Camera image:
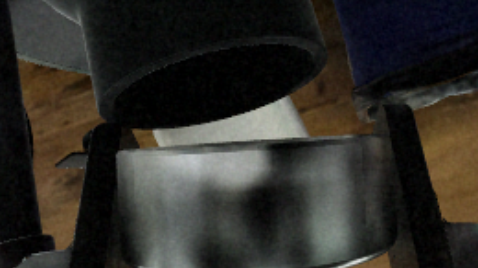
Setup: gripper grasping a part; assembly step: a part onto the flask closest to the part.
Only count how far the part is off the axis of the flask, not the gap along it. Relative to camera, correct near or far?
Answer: Near
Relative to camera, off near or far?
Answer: Far
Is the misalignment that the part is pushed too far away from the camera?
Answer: Yes
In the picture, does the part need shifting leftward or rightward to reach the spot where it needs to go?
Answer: It needs shifting leftward.
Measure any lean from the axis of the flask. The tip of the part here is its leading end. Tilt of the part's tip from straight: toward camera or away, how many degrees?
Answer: Toward, 12.9°
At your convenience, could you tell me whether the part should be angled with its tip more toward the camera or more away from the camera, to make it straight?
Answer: Away
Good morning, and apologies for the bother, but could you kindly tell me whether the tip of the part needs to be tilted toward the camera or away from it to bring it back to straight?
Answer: Away
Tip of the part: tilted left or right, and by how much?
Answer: Right by 11.6°
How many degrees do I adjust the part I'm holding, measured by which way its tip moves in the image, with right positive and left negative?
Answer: -11.6°
